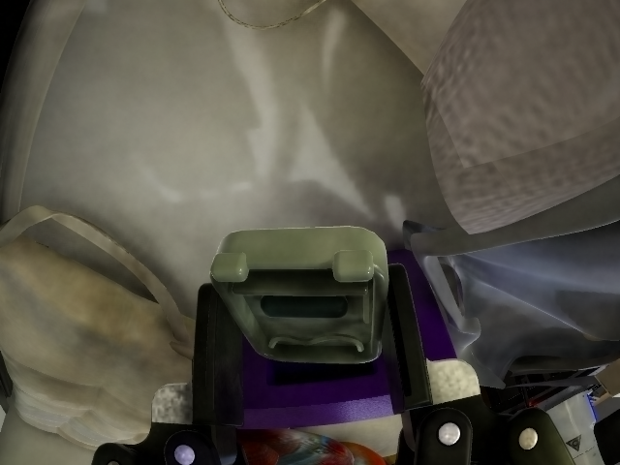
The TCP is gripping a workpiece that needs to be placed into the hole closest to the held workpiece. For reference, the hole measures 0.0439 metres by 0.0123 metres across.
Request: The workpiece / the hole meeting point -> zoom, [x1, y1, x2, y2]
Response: [160, 150, 420, 410]
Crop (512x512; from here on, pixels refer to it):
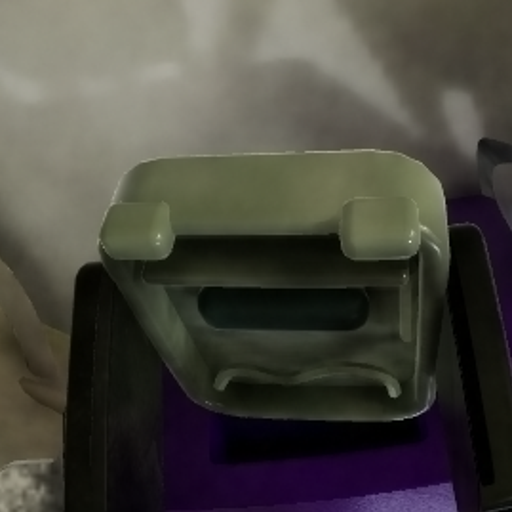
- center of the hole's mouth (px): (316, 428)
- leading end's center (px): (316, 395)
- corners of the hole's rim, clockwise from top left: (210, 412), (419, 387), (429, 440), (209, 464)
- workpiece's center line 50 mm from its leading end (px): (272, 218)
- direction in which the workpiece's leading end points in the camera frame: [0.13, 0.71, 0.69]
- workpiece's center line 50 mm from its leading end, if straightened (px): (272, 198)
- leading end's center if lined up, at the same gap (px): (307, 395)
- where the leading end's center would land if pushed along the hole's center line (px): (324, 428)
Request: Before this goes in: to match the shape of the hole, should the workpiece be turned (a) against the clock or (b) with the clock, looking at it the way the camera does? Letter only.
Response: a
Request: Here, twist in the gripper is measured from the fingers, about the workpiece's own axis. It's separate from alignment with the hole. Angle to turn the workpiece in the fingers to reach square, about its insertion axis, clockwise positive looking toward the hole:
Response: -9°
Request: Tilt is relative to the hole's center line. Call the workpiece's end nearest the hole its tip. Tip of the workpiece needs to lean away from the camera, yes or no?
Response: No
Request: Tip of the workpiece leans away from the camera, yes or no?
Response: Yes
